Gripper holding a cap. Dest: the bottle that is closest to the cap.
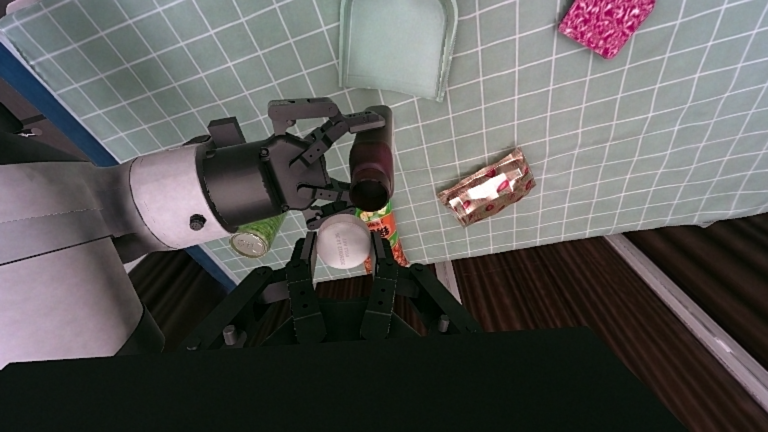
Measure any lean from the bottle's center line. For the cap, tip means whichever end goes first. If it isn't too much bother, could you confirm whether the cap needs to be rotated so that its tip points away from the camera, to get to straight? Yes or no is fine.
No

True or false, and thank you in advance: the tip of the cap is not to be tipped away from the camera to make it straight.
True

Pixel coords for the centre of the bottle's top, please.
[369, 196]

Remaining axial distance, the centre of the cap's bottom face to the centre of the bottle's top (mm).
33.6 mm

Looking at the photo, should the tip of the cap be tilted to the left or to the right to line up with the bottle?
To the right.

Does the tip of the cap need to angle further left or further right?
Further right

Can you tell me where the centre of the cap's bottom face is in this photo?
[344, 236]

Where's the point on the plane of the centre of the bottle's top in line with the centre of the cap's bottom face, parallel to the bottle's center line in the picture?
[349, 211]

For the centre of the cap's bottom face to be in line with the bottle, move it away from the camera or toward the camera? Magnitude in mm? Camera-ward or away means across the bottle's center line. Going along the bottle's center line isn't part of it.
toward, 19.9 mm

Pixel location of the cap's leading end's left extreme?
[317, 234]

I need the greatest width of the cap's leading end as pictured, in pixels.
53 px

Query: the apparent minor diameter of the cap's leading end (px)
44 px
